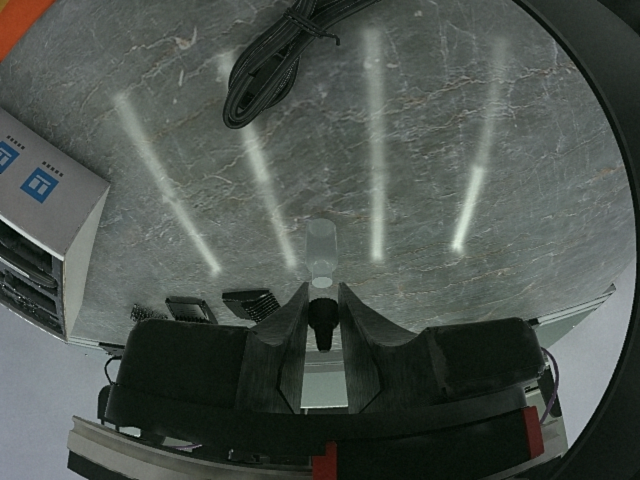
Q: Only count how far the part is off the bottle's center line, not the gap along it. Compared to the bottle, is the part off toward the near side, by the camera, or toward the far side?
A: Toward the near side, 7.4 mm.
